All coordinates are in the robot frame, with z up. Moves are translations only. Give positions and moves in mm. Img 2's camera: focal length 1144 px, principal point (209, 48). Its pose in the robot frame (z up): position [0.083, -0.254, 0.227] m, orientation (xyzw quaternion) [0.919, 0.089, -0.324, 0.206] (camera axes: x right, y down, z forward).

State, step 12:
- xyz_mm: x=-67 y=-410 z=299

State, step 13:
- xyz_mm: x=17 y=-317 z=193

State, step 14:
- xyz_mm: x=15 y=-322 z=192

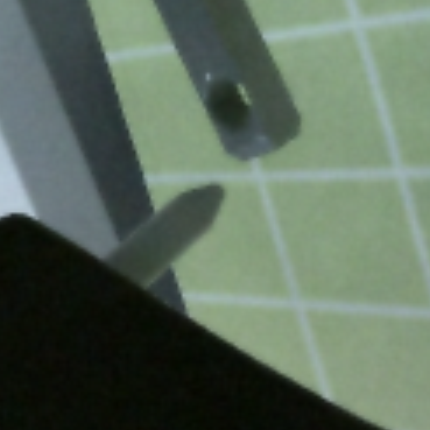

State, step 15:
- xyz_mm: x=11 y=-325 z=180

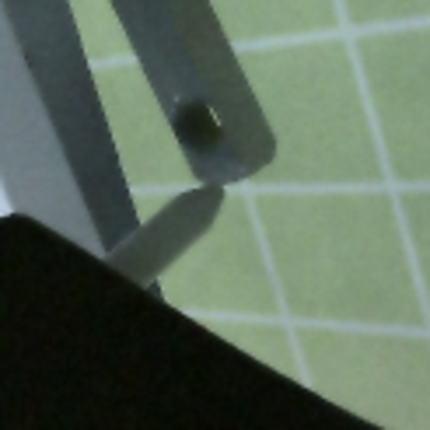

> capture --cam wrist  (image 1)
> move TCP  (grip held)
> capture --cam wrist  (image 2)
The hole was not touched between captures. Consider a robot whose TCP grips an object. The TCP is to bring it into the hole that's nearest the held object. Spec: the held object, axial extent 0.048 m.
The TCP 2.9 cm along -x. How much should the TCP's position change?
x=-29 y=0 z=0

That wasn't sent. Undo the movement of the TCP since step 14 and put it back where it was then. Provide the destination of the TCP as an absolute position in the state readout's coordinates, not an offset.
x=15 y=-322 z=192

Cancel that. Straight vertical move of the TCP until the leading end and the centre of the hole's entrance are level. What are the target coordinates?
x=11 y=-325 z=177
